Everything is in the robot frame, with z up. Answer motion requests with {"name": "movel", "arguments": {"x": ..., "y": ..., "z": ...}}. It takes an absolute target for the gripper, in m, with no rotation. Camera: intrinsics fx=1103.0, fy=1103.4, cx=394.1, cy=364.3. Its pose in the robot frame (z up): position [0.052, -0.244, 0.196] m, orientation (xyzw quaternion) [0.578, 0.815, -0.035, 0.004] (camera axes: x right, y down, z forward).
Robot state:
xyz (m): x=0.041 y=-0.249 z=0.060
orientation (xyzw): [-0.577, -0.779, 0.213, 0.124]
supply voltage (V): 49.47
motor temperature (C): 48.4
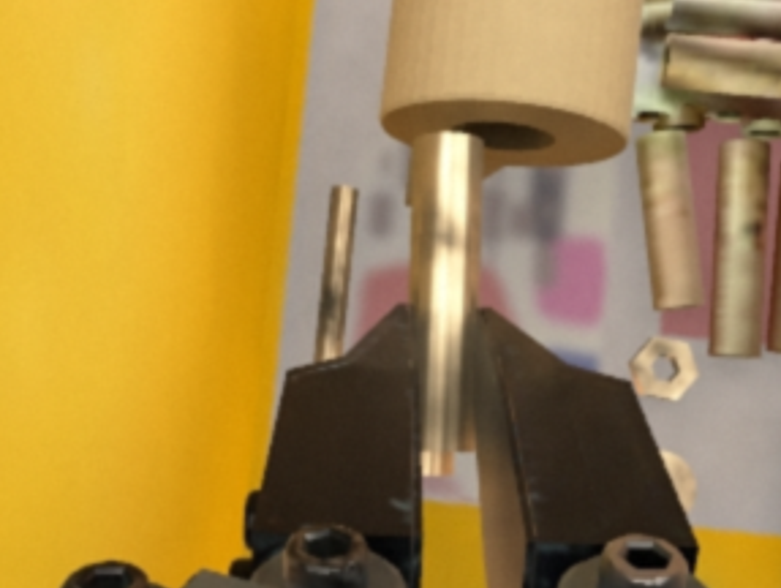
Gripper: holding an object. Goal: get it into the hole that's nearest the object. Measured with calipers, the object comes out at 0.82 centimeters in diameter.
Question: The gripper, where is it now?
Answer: x=0.041 y=-0.249 z=0.060

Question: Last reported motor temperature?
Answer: 48.4 C
